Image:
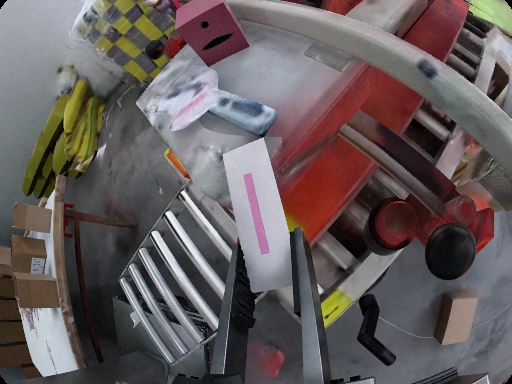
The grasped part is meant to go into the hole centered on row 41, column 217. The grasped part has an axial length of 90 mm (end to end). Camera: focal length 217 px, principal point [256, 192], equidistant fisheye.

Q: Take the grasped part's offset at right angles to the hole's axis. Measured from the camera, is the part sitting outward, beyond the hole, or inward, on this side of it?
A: Outward
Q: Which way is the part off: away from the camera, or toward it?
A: away
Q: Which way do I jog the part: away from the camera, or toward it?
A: toward
